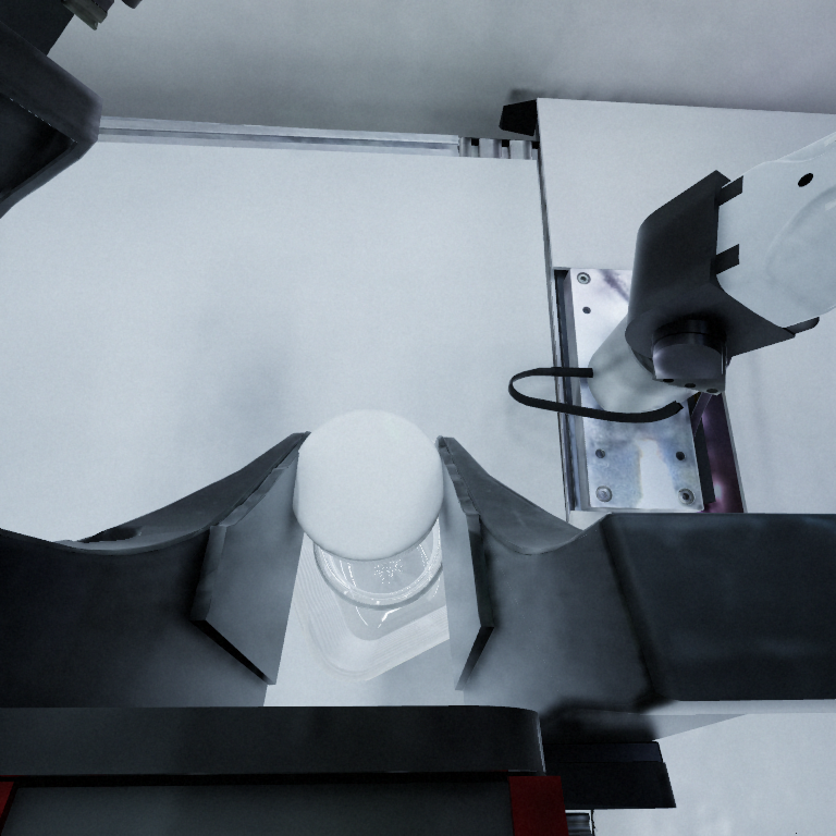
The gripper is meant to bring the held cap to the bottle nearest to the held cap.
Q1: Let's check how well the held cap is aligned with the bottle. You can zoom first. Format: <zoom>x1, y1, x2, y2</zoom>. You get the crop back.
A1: <zoom>190, 350, 500, 660</zoom>
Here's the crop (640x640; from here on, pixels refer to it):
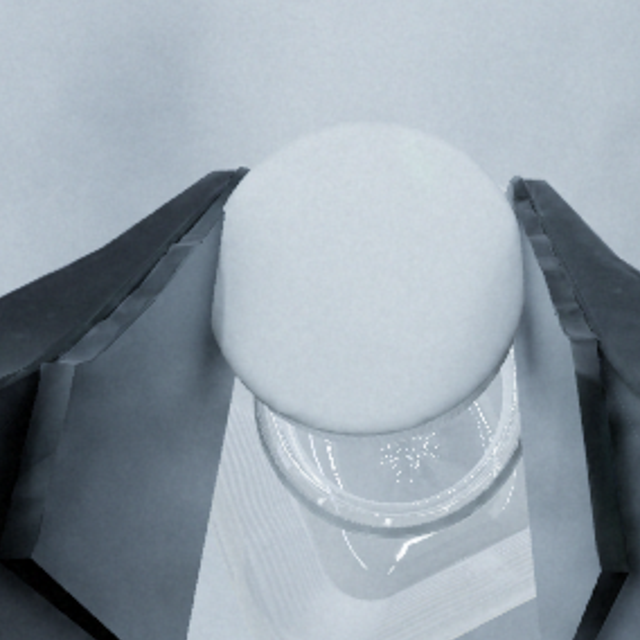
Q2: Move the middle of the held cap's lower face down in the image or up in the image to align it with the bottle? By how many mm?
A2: Down, 10.7 mm
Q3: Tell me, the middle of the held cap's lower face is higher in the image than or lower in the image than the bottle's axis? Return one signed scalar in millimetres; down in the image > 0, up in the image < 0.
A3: -10.7
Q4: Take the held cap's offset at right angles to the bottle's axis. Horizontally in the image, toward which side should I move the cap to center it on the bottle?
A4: The right.
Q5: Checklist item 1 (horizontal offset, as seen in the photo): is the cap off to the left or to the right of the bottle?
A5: Left
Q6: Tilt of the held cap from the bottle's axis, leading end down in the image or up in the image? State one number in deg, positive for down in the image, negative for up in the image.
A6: 1
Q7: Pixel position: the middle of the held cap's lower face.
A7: (371, 289)
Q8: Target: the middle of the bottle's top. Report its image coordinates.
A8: (394, 378)
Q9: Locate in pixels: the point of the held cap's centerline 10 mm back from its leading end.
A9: (367, 272)
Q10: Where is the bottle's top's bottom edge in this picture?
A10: (391, 518)
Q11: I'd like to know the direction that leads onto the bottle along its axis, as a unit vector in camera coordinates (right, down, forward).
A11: [-0.05, 0.32, 0.95]
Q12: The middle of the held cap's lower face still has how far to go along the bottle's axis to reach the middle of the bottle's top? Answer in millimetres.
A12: Can't tell exactly when looking along the axis: roughly 0 to 12 mm. A look from the side would settle it.
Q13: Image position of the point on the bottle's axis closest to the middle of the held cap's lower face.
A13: (393, 373)
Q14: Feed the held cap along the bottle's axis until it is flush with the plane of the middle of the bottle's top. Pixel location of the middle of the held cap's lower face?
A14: (373, 298)
